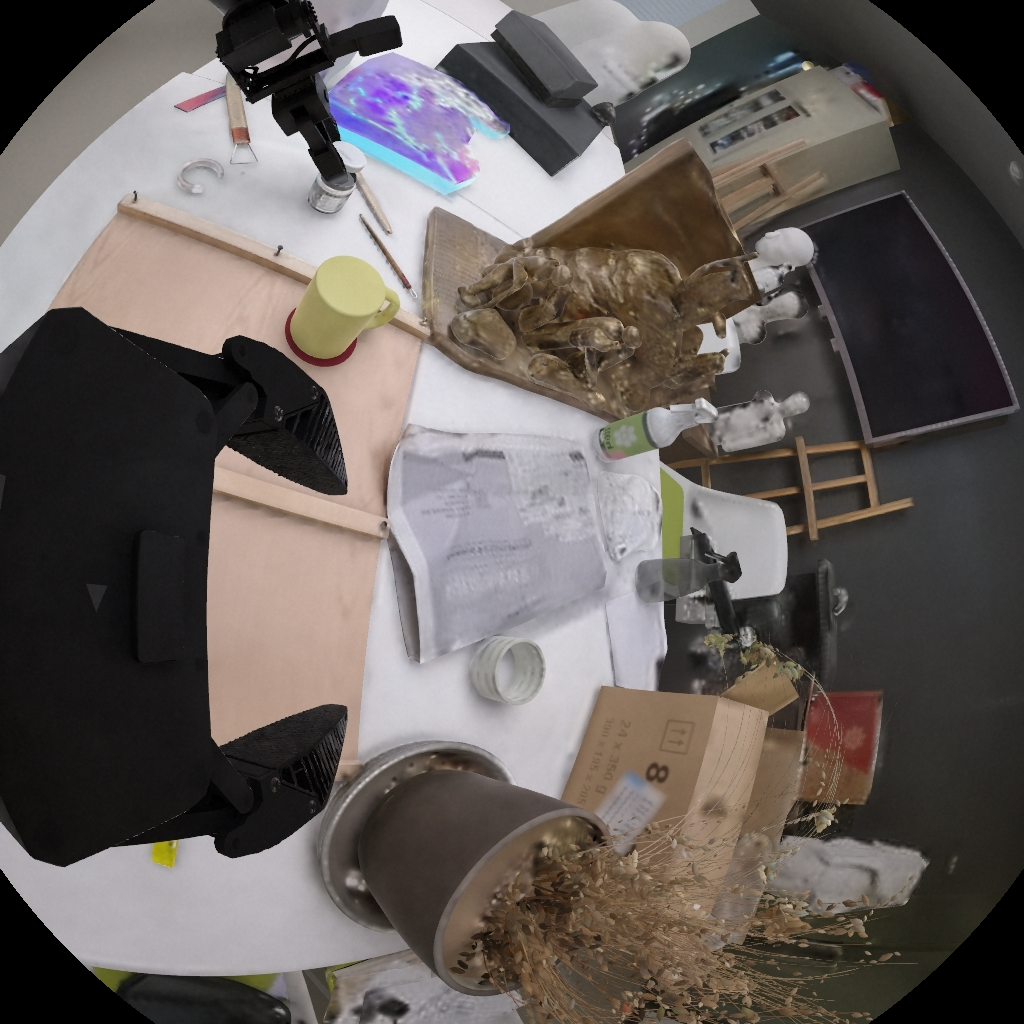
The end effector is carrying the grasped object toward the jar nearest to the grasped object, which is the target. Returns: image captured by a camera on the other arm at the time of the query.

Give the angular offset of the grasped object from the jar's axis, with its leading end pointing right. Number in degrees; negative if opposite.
-7
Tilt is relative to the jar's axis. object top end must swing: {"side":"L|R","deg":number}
{"side":"L","deg":7}
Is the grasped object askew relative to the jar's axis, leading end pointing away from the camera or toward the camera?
Toward
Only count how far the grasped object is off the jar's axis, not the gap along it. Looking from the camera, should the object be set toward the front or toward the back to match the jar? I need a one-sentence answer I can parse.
It should be set toward the front.
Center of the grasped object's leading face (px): (344, 159)
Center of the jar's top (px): (340, 174)
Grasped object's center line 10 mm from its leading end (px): (348, 154)
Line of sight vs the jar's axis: 54°
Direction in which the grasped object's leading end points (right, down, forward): [-0.75, 0.20, 0.63]
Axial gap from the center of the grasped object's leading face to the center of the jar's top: 13.4 mm
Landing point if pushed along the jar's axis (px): (340, 165)
